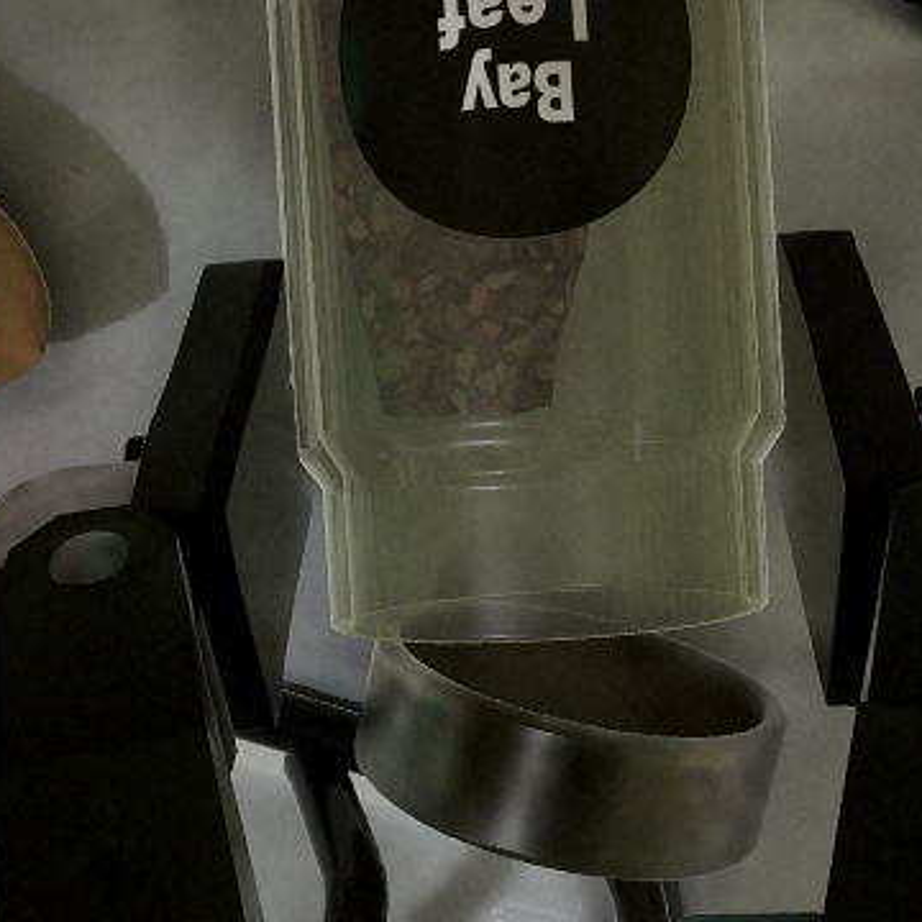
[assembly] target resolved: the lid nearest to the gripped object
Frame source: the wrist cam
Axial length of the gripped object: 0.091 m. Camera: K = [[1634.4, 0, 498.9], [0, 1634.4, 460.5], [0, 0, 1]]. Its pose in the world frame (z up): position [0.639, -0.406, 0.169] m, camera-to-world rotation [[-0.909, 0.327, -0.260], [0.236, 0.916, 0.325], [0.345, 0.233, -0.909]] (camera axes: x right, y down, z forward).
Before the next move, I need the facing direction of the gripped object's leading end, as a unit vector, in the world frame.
[0.26, 0.94, 0.23]

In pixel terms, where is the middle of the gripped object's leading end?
(549, 613)

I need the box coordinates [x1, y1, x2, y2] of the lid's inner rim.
[400, 604, 766, 735]

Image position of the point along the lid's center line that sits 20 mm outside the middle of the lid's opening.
(624, 479)

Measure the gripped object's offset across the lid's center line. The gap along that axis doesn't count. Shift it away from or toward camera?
Away

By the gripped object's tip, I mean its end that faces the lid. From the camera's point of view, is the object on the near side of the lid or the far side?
The near side.

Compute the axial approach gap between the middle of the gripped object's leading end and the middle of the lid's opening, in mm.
11

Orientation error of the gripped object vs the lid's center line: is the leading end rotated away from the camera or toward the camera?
toward

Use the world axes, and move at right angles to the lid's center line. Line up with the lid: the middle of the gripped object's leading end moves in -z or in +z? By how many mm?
22 mm -z

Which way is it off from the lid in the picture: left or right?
Left

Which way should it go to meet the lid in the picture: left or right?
Right

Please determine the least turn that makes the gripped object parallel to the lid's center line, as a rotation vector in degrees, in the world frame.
[-12, 6, -11]

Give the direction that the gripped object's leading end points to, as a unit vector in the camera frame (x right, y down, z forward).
[0.06, 1.00, 0.02]

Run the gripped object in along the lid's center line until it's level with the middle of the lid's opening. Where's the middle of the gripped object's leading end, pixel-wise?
(523, 734)

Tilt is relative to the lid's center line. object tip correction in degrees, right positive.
-16

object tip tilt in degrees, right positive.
16

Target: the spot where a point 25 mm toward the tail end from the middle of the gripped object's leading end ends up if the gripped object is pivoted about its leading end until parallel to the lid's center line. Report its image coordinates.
(609, 333)

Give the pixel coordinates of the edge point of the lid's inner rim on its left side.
(402, 623)

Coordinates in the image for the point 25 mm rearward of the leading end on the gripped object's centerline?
(531, 327)

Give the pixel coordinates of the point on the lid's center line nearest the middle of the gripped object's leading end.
(606, 560)

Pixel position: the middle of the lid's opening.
(583, 664)
